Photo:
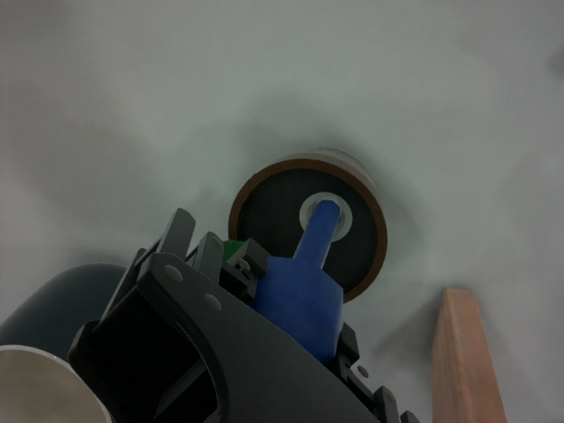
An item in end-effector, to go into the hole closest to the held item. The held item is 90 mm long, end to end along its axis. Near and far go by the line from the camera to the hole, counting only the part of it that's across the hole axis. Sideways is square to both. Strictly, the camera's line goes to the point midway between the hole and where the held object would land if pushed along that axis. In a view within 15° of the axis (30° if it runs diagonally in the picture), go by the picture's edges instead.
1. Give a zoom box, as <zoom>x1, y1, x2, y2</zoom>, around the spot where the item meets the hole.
<zoom>290, 150, 390, 250</zoom>
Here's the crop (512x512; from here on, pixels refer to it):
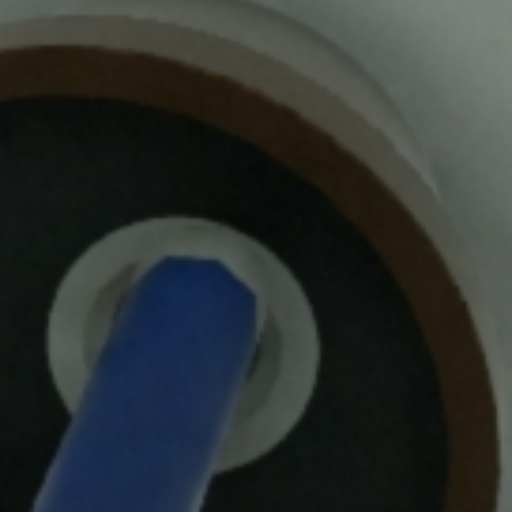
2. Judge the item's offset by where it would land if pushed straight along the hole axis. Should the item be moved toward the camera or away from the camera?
away from the camera
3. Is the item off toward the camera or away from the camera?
toward the camera
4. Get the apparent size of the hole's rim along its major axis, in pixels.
188
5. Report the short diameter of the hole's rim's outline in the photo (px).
174
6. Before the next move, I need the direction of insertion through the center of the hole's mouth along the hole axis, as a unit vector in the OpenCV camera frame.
[0.21, -0.32, 0.93]
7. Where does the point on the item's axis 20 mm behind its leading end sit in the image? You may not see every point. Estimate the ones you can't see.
(160, 398)
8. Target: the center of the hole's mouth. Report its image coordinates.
(181, 348)
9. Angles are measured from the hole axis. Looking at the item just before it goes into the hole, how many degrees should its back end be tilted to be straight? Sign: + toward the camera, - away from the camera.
+11°
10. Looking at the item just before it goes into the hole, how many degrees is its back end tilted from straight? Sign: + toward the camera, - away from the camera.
-11°
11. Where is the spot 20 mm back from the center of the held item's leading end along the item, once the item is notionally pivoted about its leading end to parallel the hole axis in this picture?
(173, 355)
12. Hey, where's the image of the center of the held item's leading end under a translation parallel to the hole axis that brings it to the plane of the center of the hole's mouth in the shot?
(211, 267)
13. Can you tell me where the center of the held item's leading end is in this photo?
(209, 272)
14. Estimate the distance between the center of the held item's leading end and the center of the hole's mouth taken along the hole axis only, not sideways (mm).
1.3
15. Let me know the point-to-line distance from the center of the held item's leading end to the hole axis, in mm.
7.3
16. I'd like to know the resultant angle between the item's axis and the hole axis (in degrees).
11
